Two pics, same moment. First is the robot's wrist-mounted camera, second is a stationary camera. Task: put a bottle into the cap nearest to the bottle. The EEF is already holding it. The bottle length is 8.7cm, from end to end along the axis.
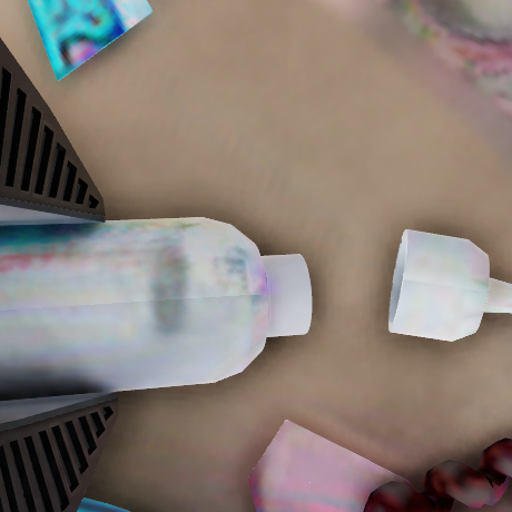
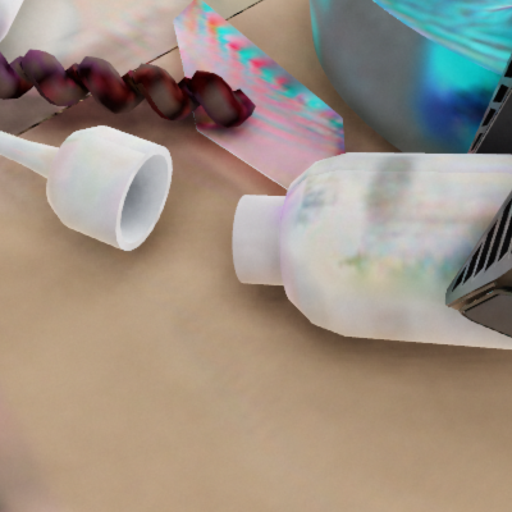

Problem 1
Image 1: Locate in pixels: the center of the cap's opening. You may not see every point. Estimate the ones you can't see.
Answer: (397, 280)

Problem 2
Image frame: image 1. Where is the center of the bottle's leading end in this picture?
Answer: (301, 294)

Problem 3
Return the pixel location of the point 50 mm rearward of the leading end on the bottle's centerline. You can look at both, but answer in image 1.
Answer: (26, 311)

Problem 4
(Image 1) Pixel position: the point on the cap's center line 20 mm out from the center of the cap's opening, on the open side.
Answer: (293, 263)

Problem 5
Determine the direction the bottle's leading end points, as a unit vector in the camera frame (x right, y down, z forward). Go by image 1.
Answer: [0.93, -0.08, 0.36]

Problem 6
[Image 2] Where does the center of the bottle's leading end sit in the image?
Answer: (244, 238)

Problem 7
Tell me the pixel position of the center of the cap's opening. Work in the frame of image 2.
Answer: (144, 198)

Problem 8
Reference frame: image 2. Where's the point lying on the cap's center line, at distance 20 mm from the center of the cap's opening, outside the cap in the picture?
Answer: (246, 237)

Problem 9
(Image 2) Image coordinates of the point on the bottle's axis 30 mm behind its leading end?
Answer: (419, 246)

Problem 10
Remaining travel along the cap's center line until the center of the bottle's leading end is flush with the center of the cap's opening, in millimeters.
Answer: 17.5 mm

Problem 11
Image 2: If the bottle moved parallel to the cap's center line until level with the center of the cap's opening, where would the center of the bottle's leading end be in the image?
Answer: (159, 205)

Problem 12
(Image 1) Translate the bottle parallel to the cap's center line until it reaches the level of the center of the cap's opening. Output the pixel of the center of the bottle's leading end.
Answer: (390, 308)

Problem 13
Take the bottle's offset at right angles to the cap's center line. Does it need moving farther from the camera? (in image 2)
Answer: No.

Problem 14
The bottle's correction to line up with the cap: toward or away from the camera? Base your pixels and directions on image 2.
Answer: Toward

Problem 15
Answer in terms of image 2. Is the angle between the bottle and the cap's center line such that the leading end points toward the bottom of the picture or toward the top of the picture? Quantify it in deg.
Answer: down, 18 degrees

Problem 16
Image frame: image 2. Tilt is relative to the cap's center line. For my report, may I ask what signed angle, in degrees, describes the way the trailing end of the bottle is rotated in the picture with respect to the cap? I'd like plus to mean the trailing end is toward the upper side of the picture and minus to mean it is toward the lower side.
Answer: +18°

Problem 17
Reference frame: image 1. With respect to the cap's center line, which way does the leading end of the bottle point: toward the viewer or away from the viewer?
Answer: away

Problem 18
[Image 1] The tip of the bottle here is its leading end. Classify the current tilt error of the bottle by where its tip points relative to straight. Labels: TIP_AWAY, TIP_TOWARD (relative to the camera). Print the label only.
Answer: TIP_AWAY
